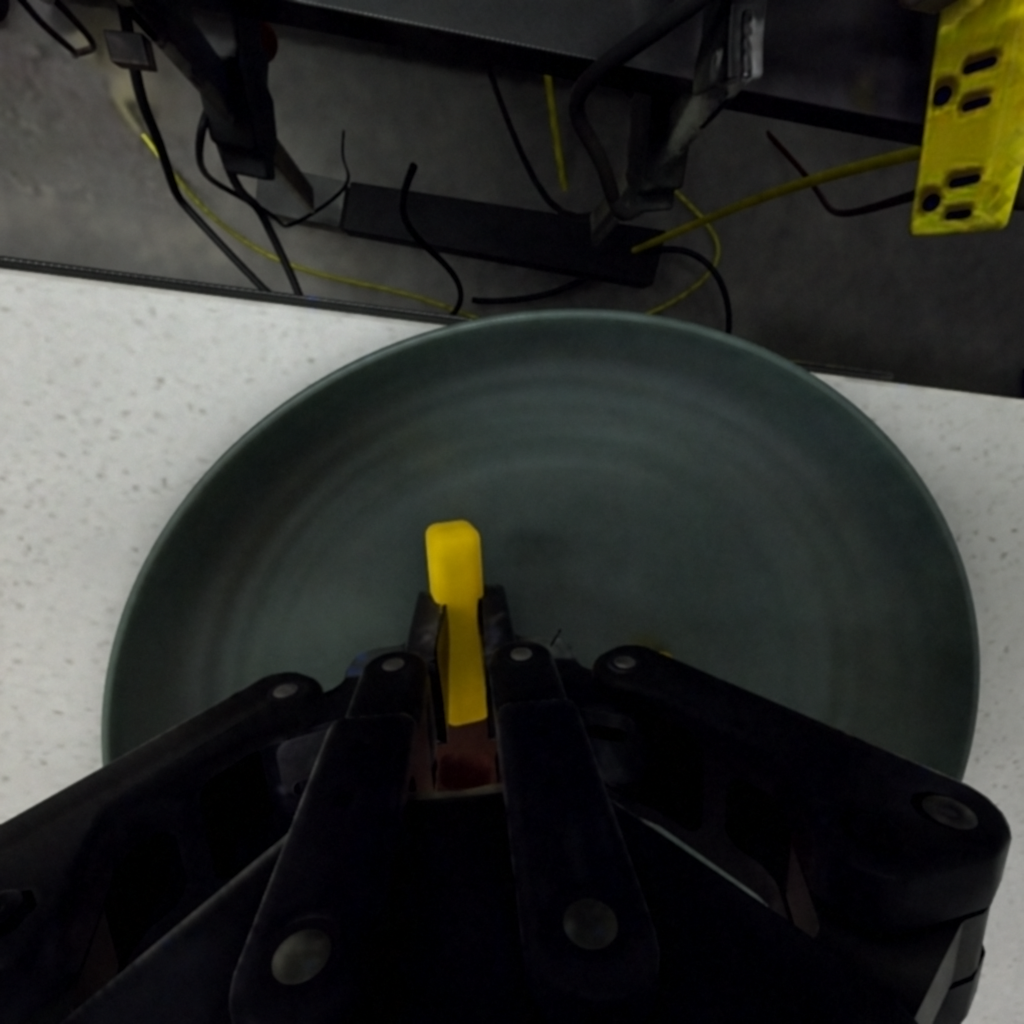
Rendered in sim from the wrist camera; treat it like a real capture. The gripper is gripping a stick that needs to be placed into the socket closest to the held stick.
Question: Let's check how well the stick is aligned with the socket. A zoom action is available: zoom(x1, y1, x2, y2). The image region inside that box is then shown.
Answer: zoom(260, 570, 620, 930)
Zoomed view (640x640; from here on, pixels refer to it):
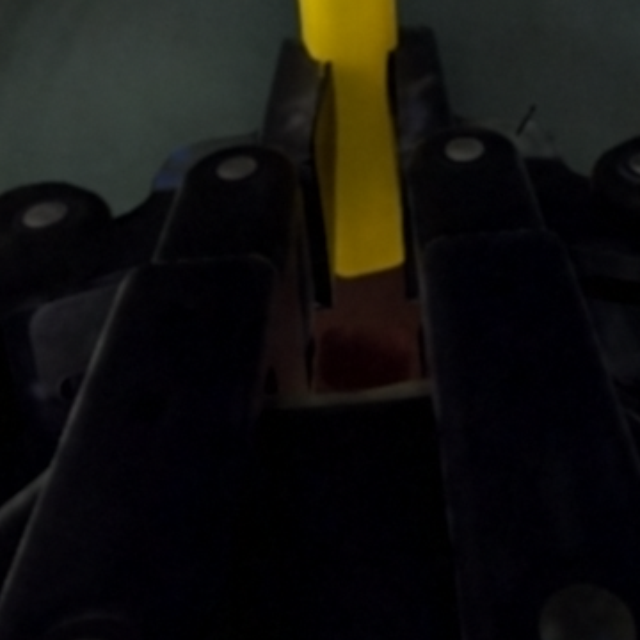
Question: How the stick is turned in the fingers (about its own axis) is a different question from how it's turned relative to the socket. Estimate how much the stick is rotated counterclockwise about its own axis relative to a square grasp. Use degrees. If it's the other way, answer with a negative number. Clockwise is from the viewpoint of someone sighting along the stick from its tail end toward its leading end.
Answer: 13.0
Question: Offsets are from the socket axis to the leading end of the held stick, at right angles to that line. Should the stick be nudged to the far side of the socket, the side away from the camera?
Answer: No
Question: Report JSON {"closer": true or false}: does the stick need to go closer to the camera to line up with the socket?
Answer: {"closer": true}
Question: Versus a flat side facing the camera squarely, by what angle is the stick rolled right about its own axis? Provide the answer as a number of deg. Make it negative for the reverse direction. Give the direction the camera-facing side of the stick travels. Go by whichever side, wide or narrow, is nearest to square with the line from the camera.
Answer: 10.7
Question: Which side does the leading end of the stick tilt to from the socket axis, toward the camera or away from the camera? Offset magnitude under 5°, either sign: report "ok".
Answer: ok
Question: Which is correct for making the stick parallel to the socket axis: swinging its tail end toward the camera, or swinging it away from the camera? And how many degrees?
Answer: 1.8° away
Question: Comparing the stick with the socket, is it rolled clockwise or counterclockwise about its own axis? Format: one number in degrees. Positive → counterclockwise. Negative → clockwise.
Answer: 12.5
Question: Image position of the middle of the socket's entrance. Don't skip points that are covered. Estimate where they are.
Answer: [366, 355]
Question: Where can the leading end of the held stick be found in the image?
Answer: [365, 256]
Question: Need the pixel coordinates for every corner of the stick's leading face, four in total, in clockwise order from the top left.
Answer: [321, 243], [391, 228], [411, 269], [336, 287]
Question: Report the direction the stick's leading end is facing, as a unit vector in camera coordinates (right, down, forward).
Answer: [0.04, 0.96, 0.26]
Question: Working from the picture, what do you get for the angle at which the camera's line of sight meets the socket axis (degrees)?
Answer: 52.4
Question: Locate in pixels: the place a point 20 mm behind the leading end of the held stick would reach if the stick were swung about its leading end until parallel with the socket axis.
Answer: [370, 134]
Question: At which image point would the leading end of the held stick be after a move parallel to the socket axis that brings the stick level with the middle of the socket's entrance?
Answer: [362, 332]
